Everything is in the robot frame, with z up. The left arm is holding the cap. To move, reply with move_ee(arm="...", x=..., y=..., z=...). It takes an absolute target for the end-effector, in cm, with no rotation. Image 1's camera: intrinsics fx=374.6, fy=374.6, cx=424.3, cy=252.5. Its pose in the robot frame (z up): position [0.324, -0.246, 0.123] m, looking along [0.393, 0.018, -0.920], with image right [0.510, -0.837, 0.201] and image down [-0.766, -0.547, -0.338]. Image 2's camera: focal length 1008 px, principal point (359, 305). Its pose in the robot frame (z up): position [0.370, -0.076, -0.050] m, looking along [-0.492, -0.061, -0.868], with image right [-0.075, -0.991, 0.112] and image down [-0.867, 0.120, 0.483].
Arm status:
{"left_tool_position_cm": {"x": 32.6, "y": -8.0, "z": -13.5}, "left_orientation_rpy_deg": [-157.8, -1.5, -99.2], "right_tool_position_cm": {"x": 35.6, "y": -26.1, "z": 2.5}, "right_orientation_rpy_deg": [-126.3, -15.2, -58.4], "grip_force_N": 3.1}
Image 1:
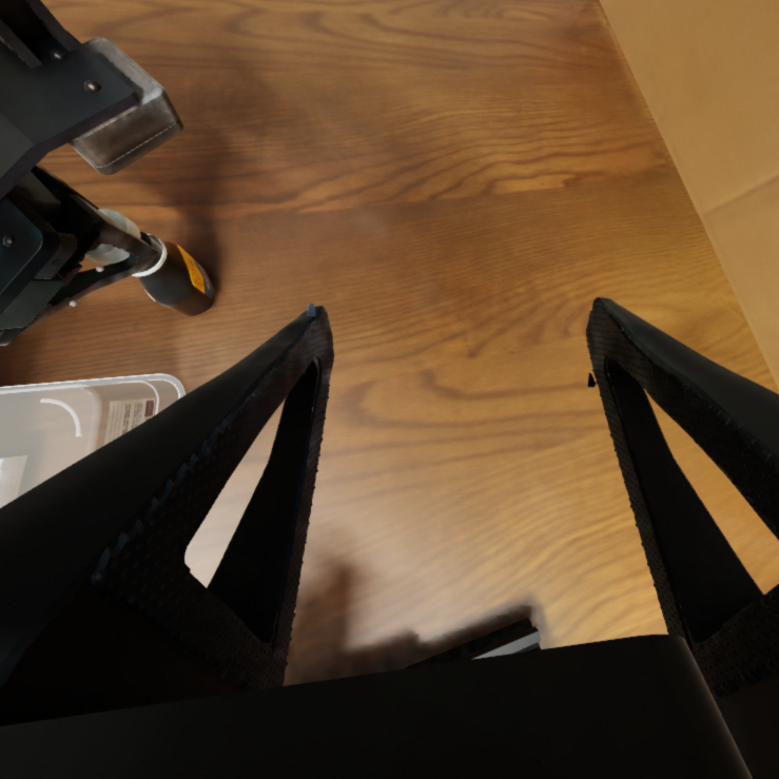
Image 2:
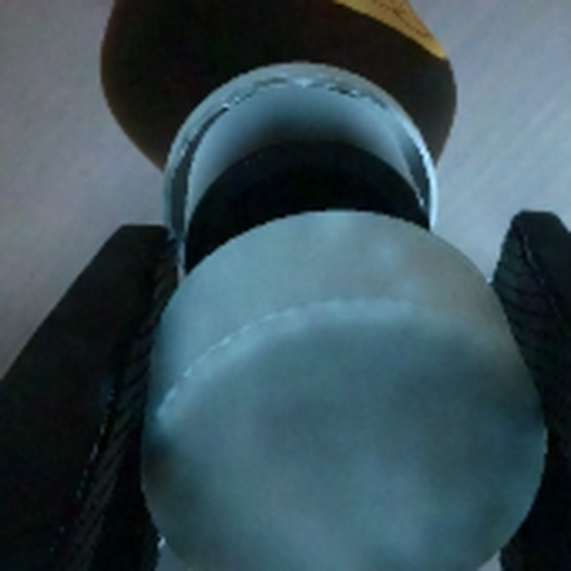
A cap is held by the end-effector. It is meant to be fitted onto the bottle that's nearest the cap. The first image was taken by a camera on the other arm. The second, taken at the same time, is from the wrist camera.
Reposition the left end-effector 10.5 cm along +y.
move_ee(arm="left", x=32.6, y=2.5, z=-13.5)
